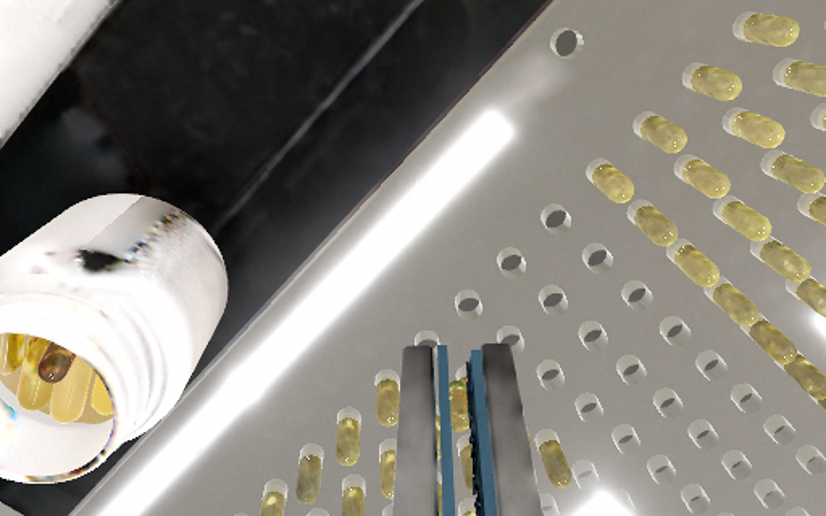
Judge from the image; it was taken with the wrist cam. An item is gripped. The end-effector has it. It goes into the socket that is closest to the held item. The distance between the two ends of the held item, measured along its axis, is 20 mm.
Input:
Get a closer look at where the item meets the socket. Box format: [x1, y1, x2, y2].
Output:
[340, 290, 560, 510]
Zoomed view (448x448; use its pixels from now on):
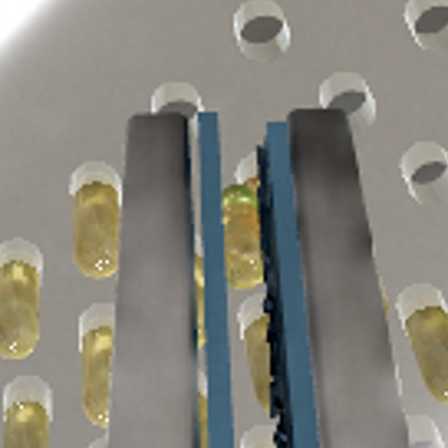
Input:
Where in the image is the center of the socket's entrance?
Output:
x=178, y=122
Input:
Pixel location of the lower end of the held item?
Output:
x=237, y=201
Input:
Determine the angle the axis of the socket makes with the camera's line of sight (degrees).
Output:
28°
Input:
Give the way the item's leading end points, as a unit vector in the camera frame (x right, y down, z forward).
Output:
[0.03, -0.18, 0.98]
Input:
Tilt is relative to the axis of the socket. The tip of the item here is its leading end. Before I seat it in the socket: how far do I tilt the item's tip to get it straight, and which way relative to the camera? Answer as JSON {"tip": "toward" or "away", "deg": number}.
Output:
{"tip": "toward", "deg": 11}
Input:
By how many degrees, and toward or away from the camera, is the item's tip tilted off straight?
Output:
11 degrees, away from the camera.
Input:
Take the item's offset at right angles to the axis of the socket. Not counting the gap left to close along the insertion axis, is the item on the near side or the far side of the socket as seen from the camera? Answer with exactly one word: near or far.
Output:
near
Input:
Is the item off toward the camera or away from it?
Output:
toward
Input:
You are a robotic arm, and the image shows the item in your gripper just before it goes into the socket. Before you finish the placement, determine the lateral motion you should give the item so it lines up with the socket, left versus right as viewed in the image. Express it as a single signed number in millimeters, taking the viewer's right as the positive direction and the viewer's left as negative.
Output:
-5 mm
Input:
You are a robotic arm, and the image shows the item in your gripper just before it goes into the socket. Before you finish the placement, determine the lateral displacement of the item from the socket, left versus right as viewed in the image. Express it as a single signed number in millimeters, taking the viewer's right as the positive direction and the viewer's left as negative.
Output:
+5 mm
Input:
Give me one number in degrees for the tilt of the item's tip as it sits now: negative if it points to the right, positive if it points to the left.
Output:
-3°
